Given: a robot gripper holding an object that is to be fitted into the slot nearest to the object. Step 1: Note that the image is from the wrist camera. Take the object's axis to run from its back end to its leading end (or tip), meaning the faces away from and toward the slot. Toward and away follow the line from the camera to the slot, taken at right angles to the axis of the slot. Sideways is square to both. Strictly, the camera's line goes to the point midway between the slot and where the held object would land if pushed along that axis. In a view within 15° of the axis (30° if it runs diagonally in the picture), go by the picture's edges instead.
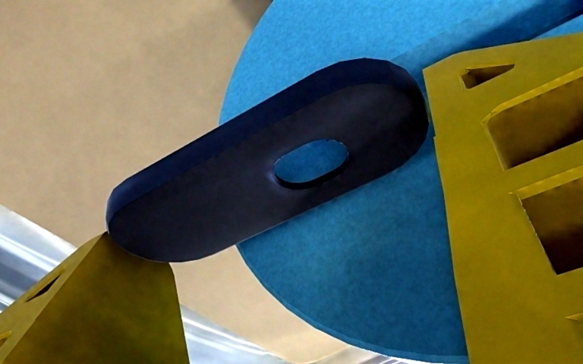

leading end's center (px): (294, 209)
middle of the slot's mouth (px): (436, 60)
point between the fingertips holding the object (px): (267, 174)
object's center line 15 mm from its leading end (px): (237, 161)
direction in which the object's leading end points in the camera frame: [0.51, 0.47, 0.72]
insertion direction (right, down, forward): [0.53, 0.39, 0.75]
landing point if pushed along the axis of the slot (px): (324, 228)
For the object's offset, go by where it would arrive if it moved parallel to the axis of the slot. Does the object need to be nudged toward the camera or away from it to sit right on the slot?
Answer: Away from it
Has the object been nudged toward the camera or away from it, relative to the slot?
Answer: Toward it
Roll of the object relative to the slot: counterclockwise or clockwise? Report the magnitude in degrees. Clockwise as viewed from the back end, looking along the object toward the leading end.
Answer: counterclockwise, 2.5°
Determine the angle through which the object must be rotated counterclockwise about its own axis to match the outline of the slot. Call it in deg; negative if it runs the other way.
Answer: -2.5
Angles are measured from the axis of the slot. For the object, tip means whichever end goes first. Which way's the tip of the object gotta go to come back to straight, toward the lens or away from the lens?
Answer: Away
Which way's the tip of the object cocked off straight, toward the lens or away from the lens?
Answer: Toward
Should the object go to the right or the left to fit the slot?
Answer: It should go to the right.
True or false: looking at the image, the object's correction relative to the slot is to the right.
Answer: True
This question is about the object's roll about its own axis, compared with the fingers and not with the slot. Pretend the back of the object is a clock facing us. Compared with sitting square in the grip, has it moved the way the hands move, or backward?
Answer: It has moved backward, 2.2°.
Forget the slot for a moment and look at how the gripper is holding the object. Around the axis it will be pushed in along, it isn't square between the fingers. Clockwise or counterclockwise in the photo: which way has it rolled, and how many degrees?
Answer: counterclockwise, 2.2 degrees
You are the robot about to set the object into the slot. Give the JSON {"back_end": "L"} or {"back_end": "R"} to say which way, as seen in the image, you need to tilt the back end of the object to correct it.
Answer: {"back_end": "L"}
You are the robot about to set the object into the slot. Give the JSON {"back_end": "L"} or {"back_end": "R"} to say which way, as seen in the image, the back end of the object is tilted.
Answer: {"back_end": "R"}
